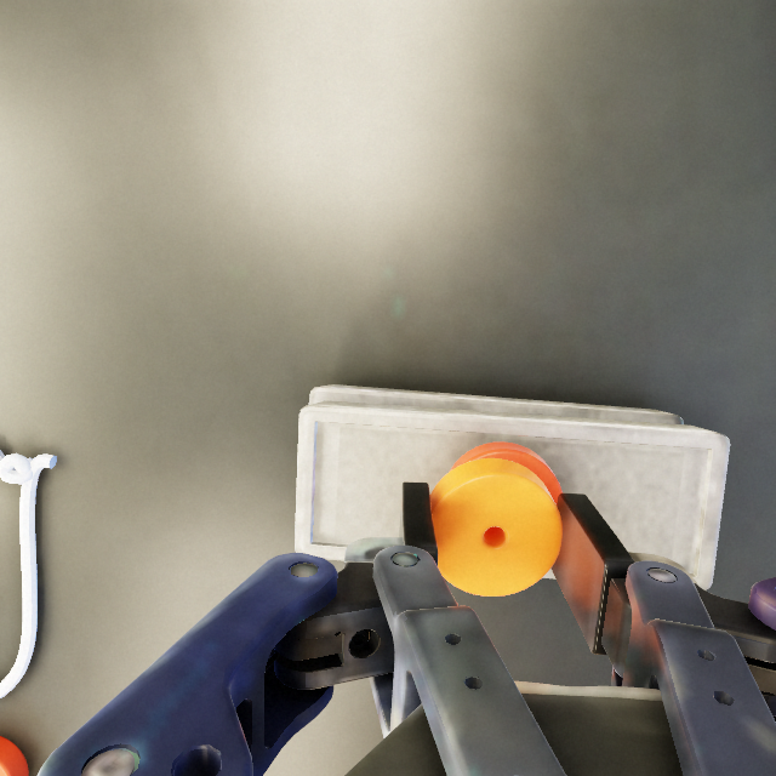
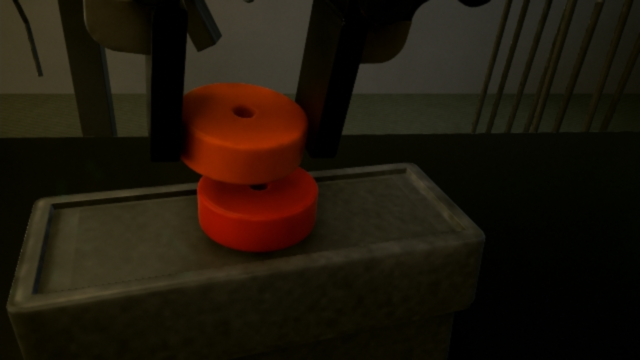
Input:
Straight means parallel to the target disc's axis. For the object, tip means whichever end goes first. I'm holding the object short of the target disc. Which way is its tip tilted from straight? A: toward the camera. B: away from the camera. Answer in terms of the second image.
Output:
B

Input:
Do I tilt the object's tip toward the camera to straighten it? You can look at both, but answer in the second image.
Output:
Yes.

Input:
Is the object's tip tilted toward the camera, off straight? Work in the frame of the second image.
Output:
No.

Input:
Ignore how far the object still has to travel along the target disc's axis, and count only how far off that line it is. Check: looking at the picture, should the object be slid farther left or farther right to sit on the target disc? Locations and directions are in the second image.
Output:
Farther right

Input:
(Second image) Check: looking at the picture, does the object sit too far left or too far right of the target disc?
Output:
Too far left

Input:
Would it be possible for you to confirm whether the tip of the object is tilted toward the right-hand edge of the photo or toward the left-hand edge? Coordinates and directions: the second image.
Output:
It is tilted toward the left-hand edge.
